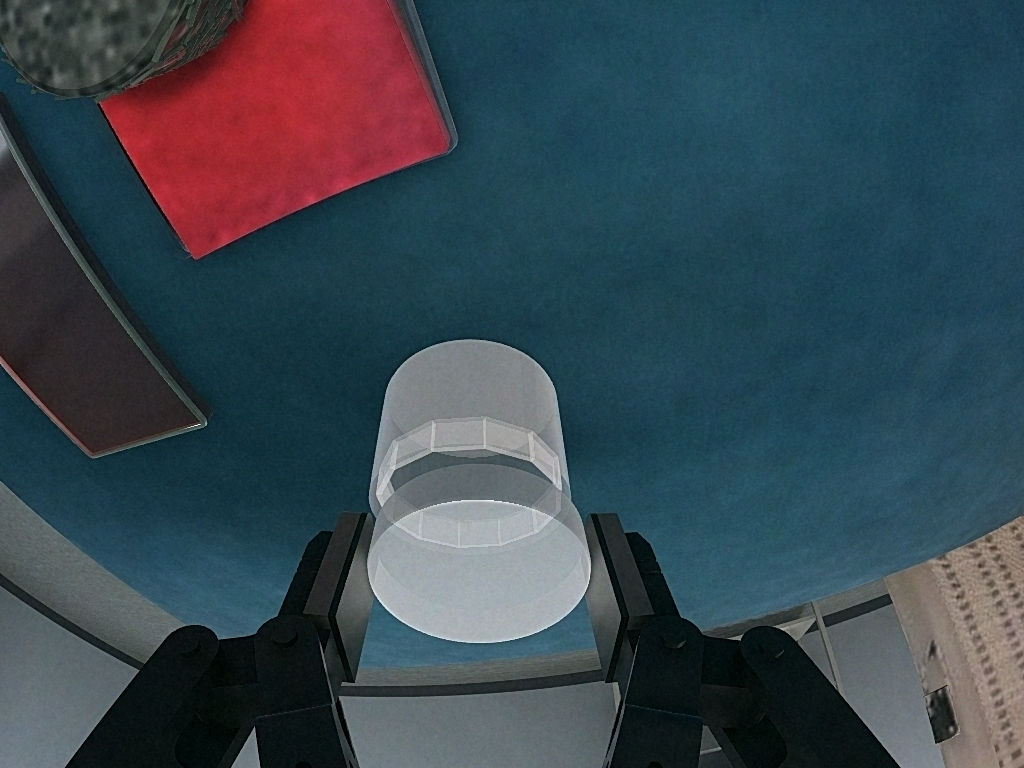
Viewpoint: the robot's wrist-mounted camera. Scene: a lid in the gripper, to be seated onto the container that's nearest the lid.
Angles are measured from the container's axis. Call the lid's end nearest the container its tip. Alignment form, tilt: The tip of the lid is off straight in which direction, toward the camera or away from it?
The tip is off straight by 16° away from the camera.

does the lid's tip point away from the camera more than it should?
yes

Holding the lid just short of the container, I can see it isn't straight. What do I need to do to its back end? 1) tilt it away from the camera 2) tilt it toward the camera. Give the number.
1

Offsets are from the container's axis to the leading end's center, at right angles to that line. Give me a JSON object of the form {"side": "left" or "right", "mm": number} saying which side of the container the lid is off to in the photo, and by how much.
{"side": "right", "mm": 2.4}

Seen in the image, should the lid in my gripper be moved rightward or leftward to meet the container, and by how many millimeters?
Leftward, 2.4 mm

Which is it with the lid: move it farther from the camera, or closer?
Move it closer to the camera, 7.0 mm.

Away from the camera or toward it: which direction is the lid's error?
Away from the camera.
